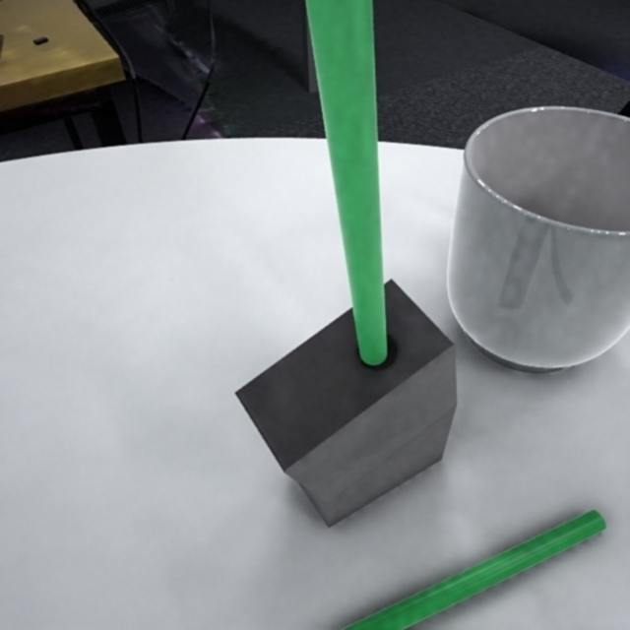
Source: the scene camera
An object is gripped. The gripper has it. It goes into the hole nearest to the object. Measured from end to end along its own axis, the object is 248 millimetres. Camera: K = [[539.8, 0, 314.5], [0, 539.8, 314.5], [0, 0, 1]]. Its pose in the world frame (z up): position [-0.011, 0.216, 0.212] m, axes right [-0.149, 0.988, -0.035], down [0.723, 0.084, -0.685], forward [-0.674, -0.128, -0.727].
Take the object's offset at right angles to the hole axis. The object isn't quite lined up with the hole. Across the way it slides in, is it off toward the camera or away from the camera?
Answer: toward
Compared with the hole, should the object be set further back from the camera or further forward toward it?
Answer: Further back
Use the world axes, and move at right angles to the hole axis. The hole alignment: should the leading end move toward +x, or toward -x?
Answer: -x
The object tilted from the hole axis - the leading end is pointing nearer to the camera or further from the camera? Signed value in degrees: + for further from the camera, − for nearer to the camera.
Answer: 2
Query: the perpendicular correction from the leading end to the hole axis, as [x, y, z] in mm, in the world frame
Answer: [-1.6, 0.5, 0.6]
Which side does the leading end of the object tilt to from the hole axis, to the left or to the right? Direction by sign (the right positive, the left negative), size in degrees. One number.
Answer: -6
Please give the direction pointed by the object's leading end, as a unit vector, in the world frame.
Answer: [-0.29, 0.06, -0.96]
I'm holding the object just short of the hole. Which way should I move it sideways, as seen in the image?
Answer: Right.
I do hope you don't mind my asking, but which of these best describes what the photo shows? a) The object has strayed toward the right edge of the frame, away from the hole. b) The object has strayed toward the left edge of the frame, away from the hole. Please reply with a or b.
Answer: b
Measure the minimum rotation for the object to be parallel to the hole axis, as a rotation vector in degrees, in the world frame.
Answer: [6, 0, -2]
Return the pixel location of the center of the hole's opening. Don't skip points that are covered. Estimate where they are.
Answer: (377, 351)
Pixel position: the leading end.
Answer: (373, 352)
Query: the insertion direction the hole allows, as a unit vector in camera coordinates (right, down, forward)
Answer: [0.24, 0.45, 0.86]
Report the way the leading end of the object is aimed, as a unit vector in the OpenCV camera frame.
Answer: [0.13, 0.45, 0.88]
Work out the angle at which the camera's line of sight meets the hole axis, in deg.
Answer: 24°
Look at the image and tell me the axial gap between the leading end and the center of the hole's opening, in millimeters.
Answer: 3.0 mm
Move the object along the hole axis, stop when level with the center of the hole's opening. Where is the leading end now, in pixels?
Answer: (374, 356)
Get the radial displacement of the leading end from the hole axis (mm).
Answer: 1.8 mm
